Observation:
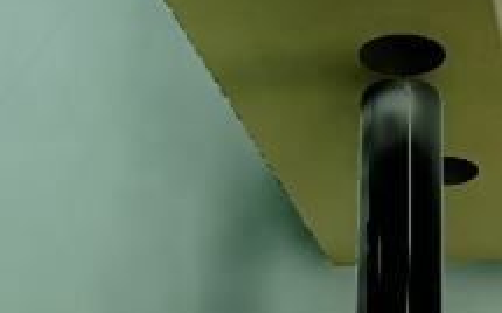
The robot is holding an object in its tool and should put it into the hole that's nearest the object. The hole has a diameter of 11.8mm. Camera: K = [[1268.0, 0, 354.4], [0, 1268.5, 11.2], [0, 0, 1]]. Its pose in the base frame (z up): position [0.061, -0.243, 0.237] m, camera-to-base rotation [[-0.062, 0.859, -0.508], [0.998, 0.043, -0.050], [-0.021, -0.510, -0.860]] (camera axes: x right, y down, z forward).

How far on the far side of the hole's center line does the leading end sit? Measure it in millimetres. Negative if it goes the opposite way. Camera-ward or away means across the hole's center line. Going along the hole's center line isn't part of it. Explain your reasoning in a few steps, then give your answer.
Leading end at (401,88), hole at (401,55)
Gap along the axis ≈ 4.1 mm
Pushed straight in, it lands at (401,61)
Its miss has a component of 6.2 px away from the camera
Scale that way ≈ 3.52 px/mm
Offset = 6.2 / 3.52 = 1.8 mm
So: 1.8

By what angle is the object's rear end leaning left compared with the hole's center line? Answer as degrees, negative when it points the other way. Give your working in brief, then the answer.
Leading end at (401,88)
20 mm back along its center line: (399,234)
If it were straight, that would be at (401,229)
The difference has a component of 1.6 px left
At about 7.85 px/mm, that's 1.6 / 7.85 = 0.2 mm
Its rear end leans asin(0.2 / 20) = 1° that way, so its leading end points right
So: 1

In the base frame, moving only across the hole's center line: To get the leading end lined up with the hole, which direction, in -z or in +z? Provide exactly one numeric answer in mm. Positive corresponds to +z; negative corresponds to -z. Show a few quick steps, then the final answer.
Move right ≈ 0.0 mm, along [-0.04, 1.00, 0.01]
Move away from the camera ≈ -1.8 mm, along [0.00, 0.01, -1.00]
z: 0.0 × 0.01 + -1.8 × -1.0 = 1.8 mm
So: 1.8

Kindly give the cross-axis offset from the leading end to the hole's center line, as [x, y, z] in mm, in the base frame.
[0.0, 0.0, 1.8]

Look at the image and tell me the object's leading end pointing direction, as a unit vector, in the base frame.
[-1.00, -0.03, 0.09]

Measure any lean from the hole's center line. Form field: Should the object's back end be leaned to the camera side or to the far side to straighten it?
The back end should be leaned 5° to the camera side.

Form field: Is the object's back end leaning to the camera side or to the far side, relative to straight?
The back end leans 5° to the far side.
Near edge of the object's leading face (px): (401,73)
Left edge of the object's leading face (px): (361,88)
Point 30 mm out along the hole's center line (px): (401,269)
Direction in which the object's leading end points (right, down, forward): [0.03, -0.90, 0.43]
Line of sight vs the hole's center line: 61°
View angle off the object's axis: 68°
